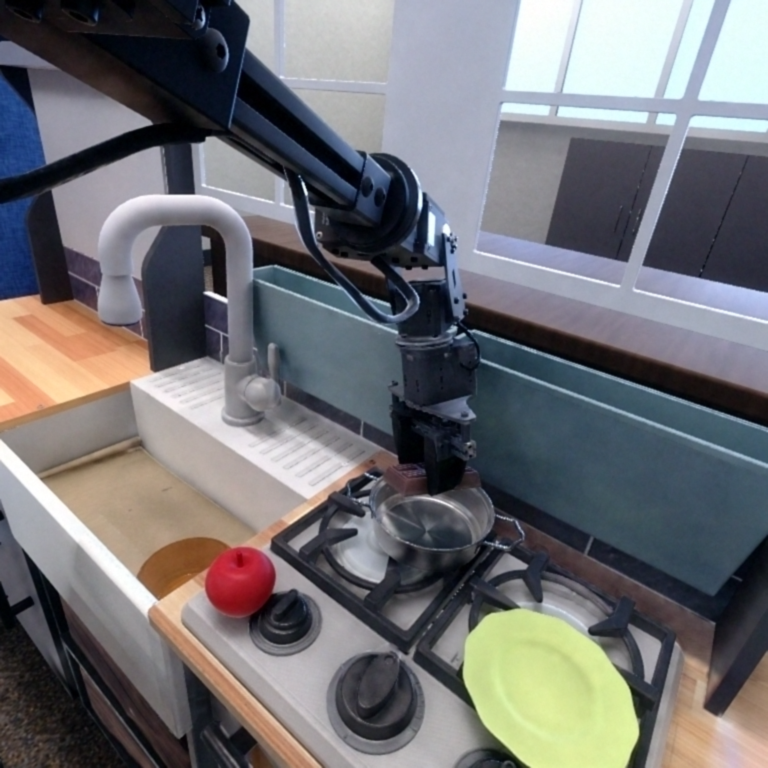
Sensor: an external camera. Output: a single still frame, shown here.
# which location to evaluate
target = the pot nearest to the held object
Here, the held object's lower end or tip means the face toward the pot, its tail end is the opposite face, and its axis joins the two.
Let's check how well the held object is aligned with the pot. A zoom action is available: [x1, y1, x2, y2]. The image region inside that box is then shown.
[300, 410, 560, 670]
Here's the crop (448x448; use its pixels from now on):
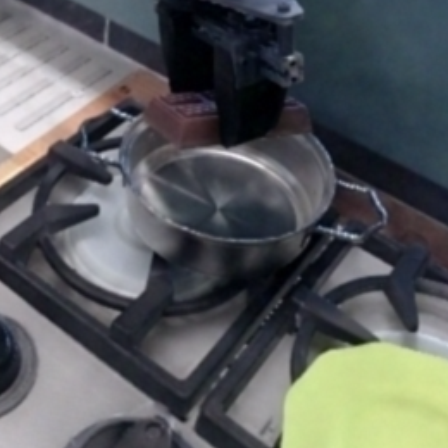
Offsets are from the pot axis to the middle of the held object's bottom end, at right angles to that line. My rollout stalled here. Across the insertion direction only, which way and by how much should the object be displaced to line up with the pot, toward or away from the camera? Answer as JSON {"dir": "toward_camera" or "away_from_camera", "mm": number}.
{"dir": "away_from_camera", "mm": 10.0}
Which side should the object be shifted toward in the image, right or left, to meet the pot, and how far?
Right, 2.4 mm
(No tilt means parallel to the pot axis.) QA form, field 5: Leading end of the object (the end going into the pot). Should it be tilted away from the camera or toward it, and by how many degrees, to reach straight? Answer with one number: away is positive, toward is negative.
16°
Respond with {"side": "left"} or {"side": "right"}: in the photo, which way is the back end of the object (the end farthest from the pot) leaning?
{"side": "left"}
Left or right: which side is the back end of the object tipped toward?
Left
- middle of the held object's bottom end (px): (227, 125)
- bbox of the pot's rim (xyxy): [121, 95, 331, 240]
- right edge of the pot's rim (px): (332, 182)
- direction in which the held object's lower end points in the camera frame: [-0.10, 0.98, 0.19]
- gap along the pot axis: 26.9 mm
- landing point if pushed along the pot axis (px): (218, 173)
